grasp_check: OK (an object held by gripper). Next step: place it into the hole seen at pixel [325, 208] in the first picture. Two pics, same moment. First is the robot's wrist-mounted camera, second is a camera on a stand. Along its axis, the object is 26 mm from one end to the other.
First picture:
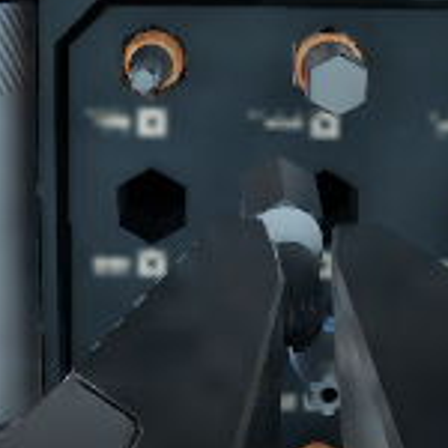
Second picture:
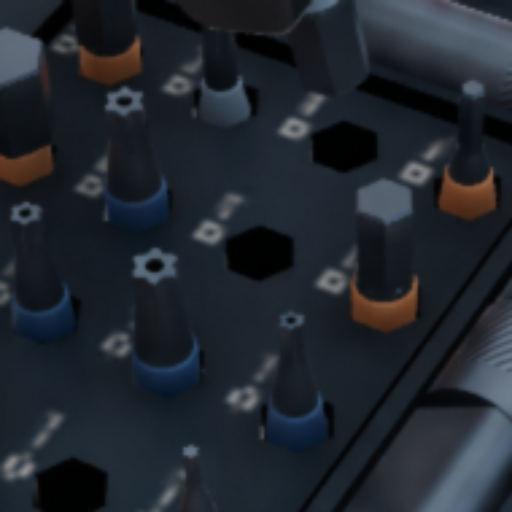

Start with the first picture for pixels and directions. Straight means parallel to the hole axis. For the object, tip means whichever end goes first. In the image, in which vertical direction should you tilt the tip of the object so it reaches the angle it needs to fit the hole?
Down

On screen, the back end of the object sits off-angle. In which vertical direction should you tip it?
Up

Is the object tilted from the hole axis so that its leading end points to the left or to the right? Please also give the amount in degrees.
left, 2°

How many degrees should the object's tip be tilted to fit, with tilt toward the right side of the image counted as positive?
2°

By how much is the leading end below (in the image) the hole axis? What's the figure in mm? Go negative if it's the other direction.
-6.6

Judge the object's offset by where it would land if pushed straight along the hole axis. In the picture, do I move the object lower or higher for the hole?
Move it lower in the picture.
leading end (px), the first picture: (276, 191)
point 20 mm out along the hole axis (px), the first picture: (338, 258)
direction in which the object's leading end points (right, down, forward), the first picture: [-0.03, -0.36, 0.93]
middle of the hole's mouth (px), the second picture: (259, 253)
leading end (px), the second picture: (336, 76)
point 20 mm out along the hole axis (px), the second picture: (249, 107)
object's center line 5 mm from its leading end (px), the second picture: (325, 34)
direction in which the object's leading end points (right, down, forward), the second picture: [0.26, 0.61, 0.75]
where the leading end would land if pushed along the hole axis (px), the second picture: (340, 239)
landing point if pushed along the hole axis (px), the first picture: (271, 145)

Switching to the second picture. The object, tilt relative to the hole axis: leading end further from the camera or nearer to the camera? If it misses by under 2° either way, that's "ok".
nearer

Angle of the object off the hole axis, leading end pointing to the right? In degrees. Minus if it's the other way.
11

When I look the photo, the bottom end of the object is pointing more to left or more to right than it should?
right
